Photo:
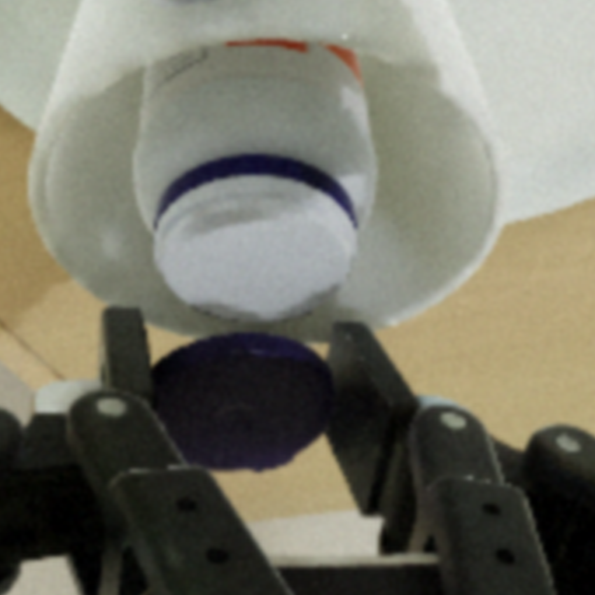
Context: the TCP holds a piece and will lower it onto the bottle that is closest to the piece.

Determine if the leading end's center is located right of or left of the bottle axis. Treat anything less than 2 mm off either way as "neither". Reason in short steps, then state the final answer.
Leading end at (236, 400), bottle at (255, 270)
Gap along the axis ≈ 17.6 mm
Pushed straight on, it lands at (238, 323)
Its miss has a component of 17.2 px left
Scale that way ≈ 5.16 px/mm
Offset = 17.2 / 5.16 = 3.3 mm
So: left
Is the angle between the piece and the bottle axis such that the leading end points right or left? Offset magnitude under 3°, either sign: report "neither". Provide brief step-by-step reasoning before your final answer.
Leading end at (236, 400)
10 mm back along its center line: (241, 443)
If it were straight, that would be at (235, 447)
The difference has a component of 6.1 px right
At about 5.38 px/mm, that's 6.1 / 5.38 = 1.1 mm
Its back end leans asin(1.1 / 10) = 6° that way, so its leading end points left
So: left
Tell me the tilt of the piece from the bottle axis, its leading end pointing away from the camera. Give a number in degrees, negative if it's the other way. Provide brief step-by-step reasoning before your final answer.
Leading end at (236, 400)
10 mm back along its center line: (241, 443)
If it were straight, that would be at (235, 447)
The difference has a component of 3.5 px toward the camera
At about 2.31 px/mm, that's 3.5 / 2.31 = 1.5 mm
Its back end leans asin(1.5 / 10) = 9° that way, so its leading end points away from the camera
So: +9
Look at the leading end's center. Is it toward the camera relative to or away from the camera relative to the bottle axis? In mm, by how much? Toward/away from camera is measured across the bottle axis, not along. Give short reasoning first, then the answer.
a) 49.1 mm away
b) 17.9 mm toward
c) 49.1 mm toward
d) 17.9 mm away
Leading end at (236, 400), bottle at (255, 270)
Gap along the axis ≈ 17.6 mm
Pushed straight on, it lands at (238, 323)
Its miss has a component of 53.1 px away from the camera
Scale that way ≈ 2.97 px/mm
Offset = 53.1 / 2.97 = 17.9 mm
So: d
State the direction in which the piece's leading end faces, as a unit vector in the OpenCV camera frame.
[0.02, -0.76, 0.65]
